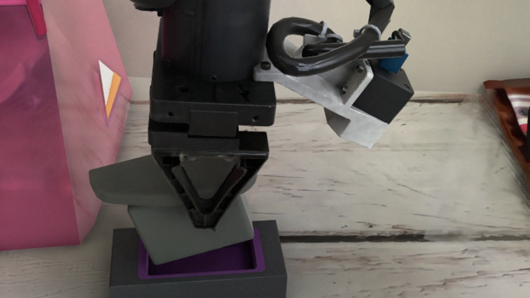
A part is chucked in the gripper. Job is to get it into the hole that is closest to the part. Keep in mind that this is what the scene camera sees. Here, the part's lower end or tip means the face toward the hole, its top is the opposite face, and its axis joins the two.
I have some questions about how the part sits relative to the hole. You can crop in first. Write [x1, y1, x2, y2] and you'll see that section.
[130, 68, 360, 298]
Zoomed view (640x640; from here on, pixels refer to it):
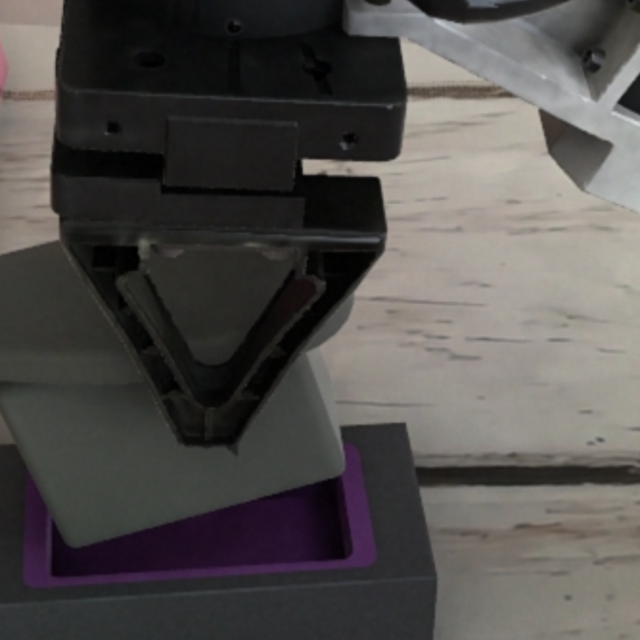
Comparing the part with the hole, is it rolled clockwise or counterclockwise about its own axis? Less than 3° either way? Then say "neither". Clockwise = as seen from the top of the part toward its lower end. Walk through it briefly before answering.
Across its lower end, its midline runs from [69, 504] to [339, 430]
Matched to the hole, that would run from [69, 504] to [339, 429]
So it's rolled about 0°
=> neither
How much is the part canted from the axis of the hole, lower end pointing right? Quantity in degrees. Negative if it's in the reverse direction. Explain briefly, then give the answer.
Lower end at [204, 467]
10 mm back along its center line: [192, 438]
If it were straight, that would be at [203, 436]
The difference has a component of 11.6 px left
At about 4.15 px/mm, that's 11.6 / 4.15 = 2.8 mm
Its top leans asin(2.8 / 10) = 16° that way, so its lower end points right
=> +16
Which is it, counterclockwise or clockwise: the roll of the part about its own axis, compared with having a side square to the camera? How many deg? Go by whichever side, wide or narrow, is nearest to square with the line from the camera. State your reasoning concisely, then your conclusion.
Across its lower end, its midline runs from [69, 504] to [339, 430]
Square to the camera, that would run from [72, 524] to [333, 410]
So it's rolled about 12° clockwise
=> clockwise, 12°
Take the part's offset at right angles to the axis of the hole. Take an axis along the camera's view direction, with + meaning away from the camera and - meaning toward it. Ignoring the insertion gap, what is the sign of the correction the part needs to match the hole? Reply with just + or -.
-
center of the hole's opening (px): [197, 512]
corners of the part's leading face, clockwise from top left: [70, 457], [332, 385], [347, 477], [69, 553]
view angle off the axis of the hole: 46°
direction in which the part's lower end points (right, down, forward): [0.24, 0.77, 0.59]
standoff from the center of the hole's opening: 11.6 mm
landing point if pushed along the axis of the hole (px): [205, 502]
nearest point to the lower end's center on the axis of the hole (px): [197, 477]
